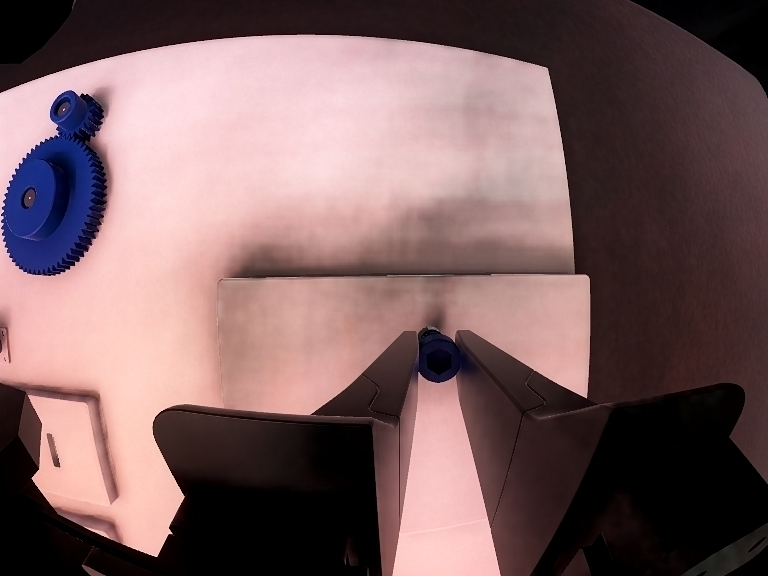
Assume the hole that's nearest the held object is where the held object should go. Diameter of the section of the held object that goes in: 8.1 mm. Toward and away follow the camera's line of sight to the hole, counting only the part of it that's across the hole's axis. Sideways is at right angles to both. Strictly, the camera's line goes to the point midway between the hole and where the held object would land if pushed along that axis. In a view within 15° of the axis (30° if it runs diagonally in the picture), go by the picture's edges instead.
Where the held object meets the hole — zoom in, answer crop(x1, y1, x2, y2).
crop(390, 300, 500, 410)
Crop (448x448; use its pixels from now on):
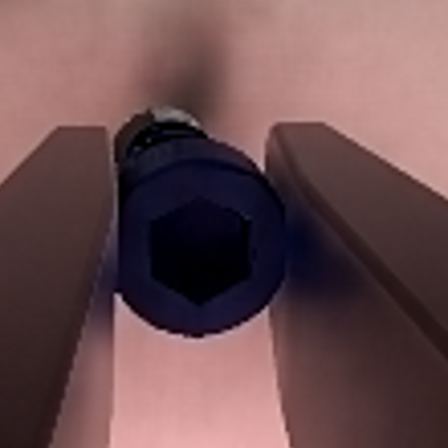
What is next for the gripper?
Tilt the held object's back end 9.2° toward the top of the picture and 10.4° away from the viewer, pivoting on its leading end. Then slide it straight in.
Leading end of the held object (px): (170, 164)
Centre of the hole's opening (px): (160, 159)
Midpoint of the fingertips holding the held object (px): (173, 190)
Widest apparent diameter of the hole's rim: 103 px
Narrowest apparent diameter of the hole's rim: 96 px
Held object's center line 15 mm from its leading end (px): (184, 204)
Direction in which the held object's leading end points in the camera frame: [0.06, -0.06, 1.00]
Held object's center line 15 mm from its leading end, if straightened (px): (228, 187)
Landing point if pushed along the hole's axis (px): (158, 160)
